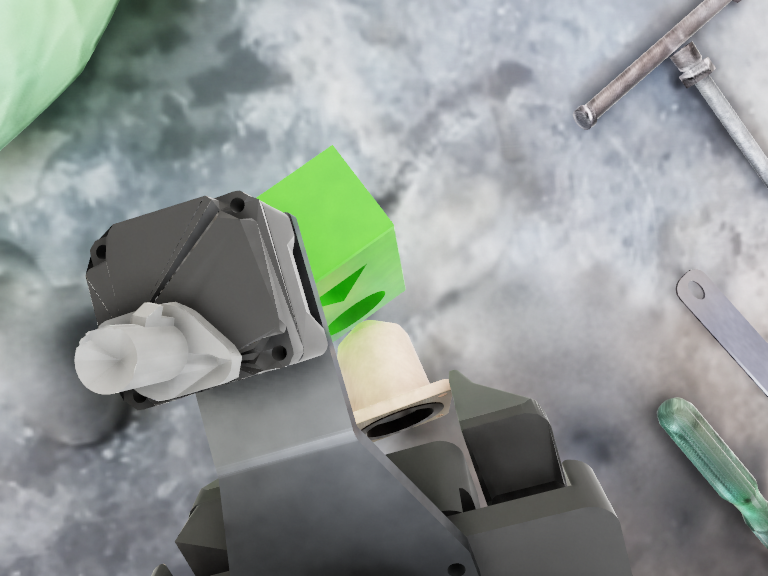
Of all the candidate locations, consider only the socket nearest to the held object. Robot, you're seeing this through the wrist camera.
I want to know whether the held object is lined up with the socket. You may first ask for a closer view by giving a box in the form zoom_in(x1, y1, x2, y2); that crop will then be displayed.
zoom_in(260, 230, 470, 440)
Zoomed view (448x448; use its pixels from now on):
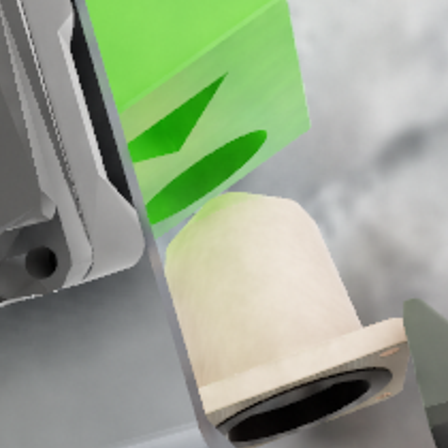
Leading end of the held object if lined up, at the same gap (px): (225, 211)
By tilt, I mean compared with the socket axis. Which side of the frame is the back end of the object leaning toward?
Left
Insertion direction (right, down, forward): [-0.58, -0.79, 0.21]
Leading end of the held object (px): (223, 203)
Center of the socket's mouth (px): (202, 179)
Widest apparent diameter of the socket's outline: 160 px
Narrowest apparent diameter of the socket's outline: 32 px
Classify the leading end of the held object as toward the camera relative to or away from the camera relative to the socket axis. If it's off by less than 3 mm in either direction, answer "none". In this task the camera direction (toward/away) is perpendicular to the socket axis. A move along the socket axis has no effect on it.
Toward
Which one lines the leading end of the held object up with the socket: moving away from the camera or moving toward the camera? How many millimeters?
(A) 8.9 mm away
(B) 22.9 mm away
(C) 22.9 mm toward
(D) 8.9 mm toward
A
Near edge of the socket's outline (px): (192, 165)
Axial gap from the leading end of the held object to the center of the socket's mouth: 8.2 mm
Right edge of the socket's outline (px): (267, 132)
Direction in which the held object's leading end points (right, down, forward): [-0.33, -0.84, 0.42]
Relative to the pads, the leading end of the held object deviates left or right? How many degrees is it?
Left, 7 degrees
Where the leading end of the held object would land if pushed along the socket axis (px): (199, 170)
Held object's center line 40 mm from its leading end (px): (293, 398)
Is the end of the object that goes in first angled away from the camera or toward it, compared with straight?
away
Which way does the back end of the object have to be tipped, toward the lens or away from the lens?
Away from the lens
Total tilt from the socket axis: 19 degrees
